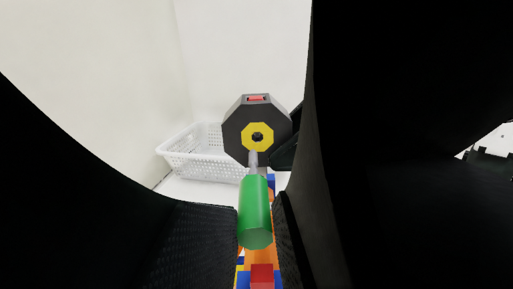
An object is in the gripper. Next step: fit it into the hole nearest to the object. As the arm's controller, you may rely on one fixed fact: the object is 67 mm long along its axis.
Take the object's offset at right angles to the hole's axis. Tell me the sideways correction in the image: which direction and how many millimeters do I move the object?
Right, 3 mm
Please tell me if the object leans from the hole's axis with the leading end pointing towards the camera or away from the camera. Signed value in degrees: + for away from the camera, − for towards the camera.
-7
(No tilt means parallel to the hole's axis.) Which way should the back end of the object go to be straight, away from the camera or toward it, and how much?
Toward the camera, 7 degrees.
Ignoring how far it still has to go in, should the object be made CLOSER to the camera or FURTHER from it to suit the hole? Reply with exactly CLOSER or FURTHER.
CLOSER
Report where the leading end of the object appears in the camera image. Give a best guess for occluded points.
(252, 150)
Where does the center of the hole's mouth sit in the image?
(257, 137)
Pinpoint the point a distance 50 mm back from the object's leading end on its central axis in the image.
(254, 208)
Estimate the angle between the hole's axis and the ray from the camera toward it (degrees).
24°
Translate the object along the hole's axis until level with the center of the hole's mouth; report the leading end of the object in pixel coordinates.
(252, 145)
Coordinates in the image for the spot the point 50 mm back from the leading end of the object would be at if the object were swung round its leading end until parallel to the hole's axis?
(253, 199)
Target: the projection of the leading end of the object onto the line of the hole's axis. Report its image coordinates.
(257, 142)
